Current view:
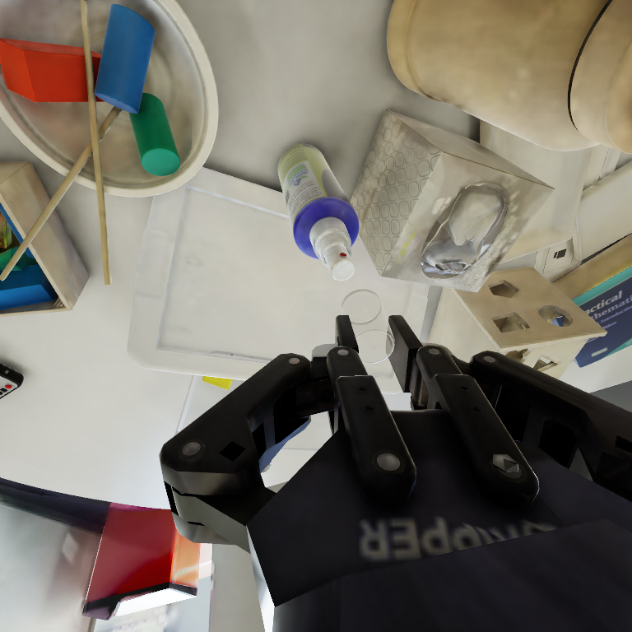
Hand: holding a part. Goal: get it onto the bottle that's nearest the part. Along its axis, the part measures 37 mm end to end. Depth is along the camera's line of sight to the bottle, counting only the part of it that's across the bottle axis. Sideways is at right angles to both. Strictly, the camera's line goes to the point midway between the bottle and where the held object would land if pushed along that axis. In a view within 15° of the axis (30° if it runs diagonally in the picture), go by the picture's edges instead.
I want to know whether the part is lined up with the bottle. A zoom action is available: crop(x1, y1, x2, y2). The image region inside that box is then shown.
crop(250, 220, 440, 410)
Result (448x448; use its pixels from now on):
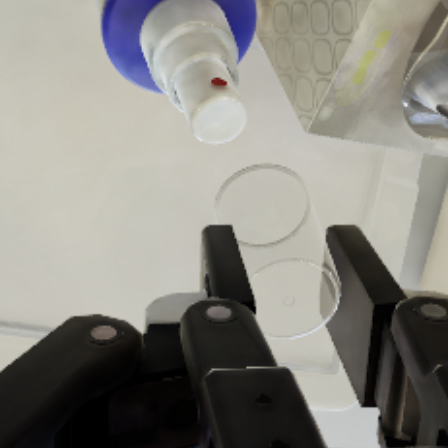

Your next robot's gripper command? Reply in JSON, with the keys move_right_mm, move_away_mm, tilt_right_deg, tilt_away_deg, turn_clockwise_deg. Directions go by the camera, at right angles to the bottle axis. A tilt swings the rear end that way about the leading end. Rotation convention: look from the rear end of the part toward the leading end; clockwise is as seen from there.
{"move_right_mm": -1.7, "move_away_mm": 0.3, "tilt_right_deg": 4, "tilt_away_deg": 13, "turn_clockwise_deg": 0}
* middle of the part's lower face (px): (262, 206)
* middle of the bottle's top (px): (219, 121)
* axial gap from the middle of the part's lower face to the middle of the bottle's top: 37 mm
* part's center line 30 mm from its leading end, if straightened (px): (300, 298)
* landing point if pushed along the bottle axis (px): (225, 118)
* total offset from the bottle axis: 2 mm
